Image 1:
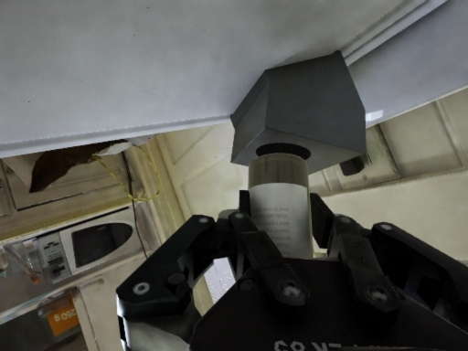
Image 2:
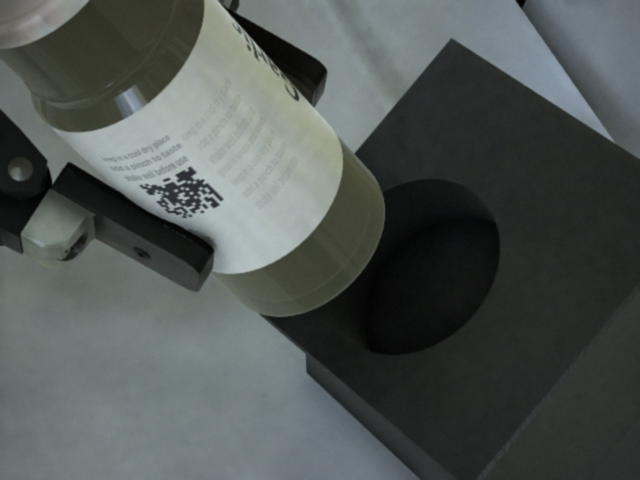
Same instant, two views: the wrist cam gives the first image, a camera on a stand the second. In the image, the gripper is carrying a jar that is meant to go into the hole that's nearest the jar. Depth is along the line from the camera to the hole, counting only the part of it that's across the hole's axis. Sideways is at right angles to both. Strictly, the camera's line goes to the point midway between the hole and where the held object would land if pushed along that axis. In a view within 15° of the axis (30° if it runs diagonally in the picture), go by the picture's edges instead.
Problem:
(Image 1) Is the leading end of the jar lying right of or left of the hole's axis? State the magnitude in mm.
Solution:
3 mm left
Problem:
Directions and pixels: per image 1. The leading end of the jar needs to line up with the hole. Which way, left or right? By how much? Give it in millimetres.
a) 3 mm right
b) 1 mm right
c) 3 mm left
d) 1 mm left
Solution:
a
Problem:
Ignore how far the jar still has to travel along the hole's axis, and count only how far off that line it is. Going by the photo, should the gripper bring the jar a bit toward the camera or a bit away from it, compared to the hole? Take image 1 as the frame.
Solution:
A bit away from the camera, 19 mm.
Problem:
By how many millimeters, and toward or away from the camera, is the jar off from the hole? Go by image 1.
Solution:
19 mm toward the camera.
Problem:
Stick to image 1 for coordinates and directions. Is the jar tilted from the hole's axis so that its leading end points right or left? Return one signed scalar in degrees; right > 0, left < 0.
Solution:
-5
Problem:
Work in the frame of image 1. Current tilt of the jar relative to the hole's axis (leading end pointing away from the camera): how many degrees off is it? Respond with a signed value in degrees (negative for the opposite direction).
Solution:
5
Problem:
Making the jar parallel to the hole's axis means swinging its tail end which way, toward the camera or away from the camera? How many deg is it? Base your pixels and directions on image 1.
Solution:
5° away
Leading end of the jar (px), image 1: x=277, y=164
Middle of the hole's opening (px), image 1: x=282, y=154
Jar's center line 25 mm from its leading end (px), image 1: x=277, y=196
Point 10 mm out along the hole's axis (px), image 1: x=281, y=165
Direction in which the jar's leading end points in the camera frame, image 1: [0.05, -0.94, 0.35]
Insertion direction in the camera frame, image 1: [0.13, -0.96, 0.26]
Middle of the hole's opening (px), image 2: x=410, y=265
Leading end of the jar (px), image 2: x=308, y=240
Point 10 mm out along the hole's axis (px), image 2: x=392, y=247
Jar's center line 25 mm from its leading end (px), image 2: x=252, y=184
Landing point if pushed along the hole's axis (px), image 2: x=339, y=269
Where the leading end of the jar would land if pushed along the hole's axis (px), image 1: x=279, y=144
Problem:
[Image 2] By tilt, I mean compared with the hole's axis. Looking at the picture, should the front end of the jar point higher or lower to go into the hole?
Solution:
higher
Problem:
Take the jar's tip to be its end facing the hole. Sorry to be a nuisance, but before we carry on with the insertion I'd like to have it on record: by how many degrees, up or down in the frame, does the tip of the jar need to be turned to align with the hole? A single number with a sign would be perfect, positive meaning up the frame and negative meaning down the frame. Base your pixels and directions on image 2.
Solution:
+2°
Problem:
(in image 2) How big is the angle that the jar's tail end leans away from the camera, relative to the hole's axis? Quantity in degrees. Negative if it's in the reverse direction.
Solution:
6
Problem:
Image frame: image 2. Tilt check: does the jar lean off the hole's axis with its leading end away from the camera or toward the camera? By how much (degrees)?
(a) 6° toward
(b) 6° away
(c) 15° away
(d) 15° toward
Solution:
a
